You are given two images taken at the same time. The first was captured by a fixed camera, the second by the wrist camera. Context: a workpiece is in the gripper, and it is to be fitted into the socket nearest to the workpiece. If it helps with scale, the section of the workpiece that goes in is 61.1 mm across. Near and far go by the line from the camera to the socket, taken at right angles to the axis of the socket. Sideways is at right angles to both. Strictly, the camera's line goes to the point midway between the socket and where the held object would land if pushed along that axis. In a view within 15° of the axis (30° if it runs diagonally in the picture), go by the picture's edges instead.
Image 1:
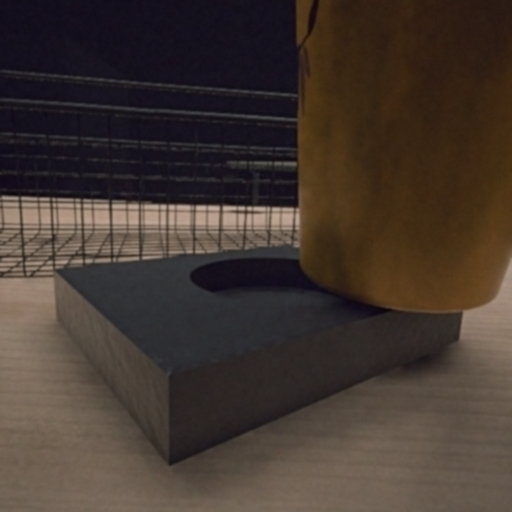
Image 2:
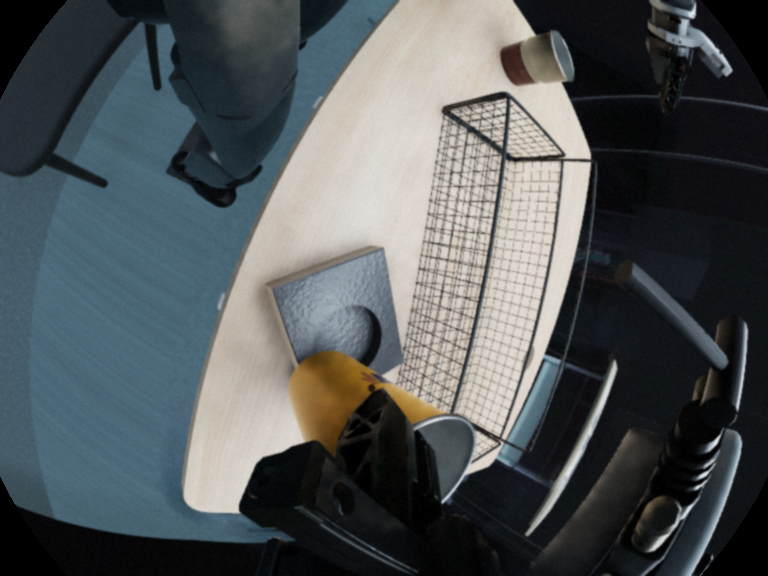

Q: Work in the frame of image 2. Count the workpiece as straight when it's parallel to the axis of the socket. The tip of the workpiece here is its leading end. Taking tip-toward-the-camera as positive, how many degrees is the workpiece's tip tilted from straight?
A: -4 degrees
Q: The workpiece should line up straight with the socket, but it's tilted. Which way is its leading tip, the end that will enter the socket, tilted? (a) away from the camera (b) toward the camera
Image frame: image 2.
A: a
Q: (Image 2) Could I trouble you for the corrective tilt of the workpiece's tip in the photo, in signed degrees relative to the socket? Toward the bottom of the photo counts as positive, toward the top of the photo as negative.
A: +3°
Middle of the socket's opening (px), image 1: [279, 276]
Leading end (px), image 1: [391, 277]
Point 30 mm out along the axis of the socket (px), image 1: [283, 188]
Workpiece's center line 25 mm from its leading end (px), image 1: [404, 199]
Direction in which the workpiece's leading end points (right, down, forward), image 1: [-0.05, 0.96, 0.28]
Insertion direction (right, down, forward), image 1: [-0.04, 0.98, 0.20]
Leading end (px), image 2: [324, 385]
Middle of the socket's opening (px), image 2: [349, 343]
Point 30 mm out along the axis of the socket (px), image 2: [371, 359]
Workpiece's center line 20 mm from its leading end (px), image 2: [335, 398]
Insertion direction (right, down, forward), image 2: [-0.60, -0.20, 0.78]
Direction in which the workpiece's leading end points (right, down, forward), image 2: [-0.53, -0.20, 0.82]
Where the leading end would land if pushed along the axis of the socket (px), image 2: [322, 382]
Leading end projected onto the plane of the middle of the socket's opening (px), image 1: [390, 289]
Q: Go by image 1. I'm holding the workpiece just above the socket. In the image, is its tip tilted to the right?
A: No
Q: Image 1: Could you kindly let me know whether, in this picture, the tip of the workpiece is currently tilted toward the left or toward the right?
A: The tip is tilted toward the left.
